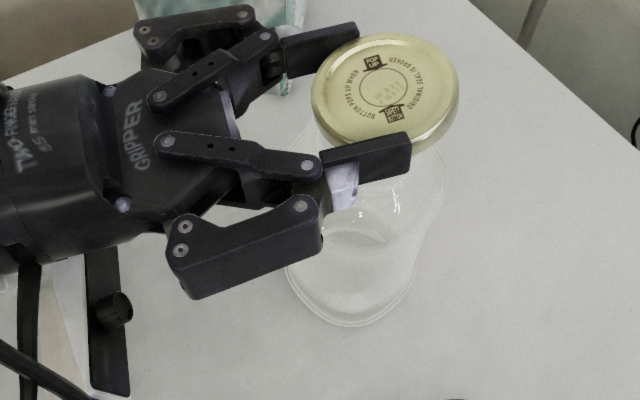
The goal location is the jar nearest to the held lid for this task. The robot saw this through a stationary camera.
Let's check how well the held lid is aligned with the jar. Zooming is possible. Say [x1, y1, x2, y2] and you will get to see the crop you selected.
[230, 0, 510, 280]
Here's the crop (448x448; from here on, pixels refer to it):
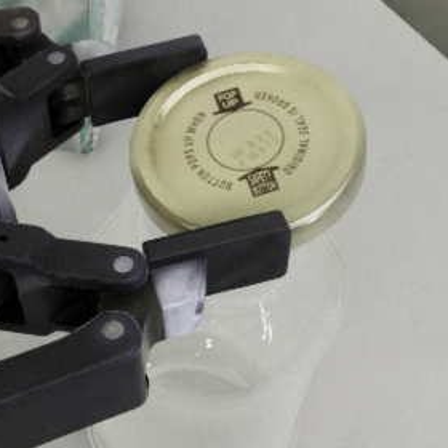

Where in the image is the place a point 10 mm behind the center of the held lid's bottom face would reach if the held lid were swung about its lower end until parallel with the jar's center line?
[251, 136]

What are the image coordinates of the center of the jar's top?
[227, 200]

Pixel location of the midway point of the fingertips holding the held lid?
[261, 145]

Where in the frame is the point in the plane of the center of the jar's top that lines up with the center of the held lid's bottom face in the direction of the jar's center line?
[243, 185]

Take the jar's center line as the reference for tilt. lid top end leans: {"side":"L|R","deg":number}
{"side":"L","deg":10}

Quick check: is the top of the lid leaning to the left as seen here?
Yes.

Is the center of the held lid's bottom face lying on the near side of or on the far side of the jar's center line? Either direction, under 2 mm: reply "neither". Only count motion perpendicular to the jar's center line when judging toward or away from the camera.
Far side

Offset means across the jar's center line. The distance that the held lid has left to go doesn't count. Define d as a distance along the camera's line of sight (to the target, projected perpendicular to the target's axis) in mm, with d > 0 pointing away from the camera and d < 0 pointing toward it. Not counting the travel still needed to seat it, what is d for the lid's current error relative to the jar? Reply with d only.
7

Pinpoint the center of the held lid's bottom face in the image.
[247, 160]

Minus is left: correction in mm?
-4 mm

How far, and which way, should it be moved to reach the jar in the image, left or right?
4 mm left

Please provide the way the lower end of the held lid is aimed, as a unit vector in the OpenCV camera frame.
[0.16, 0.47, 0.87]
